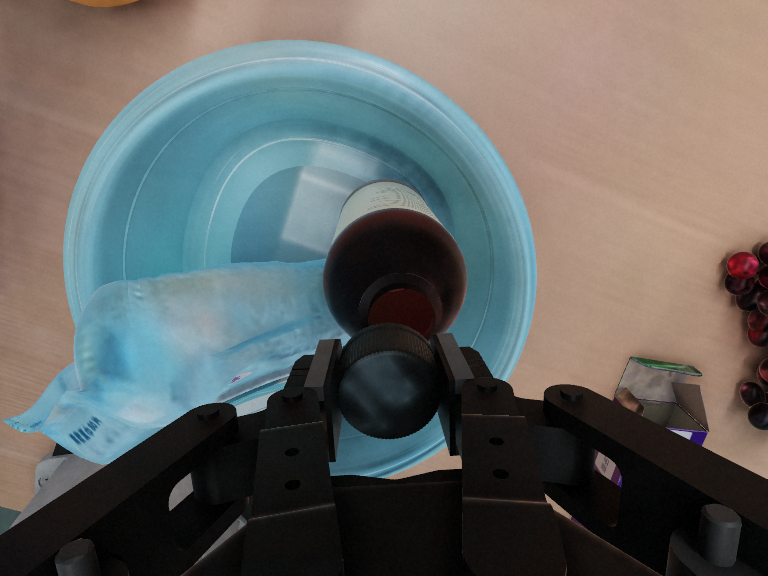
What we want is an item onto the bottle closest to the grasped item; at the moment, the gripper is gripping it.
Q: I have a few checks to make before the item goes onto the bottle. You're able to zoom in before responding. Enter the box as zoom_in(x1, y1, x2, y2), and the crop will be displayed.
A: zoom_in(270, 230, 520, 480)
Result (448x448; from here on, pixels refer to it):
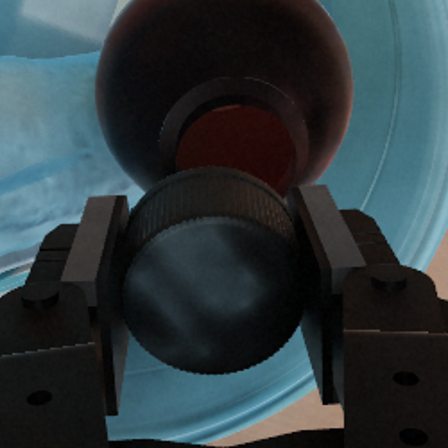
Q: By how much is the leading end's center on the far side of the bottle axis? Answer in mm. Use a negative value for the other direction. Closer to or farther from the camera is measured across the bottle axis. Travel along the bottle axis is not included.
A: 4
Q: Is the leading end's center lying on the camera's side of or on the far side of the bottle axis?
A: far side
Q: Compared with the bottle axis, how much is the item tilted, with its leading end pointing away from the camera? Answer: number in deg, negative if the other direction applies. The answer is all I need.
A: 0
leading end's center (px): (210, 245)
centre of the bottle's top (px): (234, 149)
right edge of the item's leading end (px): (297, 235)
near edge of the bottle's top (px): (226, 77)
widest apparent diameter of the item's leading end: 174 px
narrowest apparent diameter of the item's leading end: 153 px
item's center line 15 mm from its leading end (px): (213, 291)
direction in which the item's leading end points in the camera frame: [-0.02, -0.34, 0.94]
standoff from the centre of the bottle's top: 34 mm
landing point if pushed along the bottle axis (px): (205, 169)
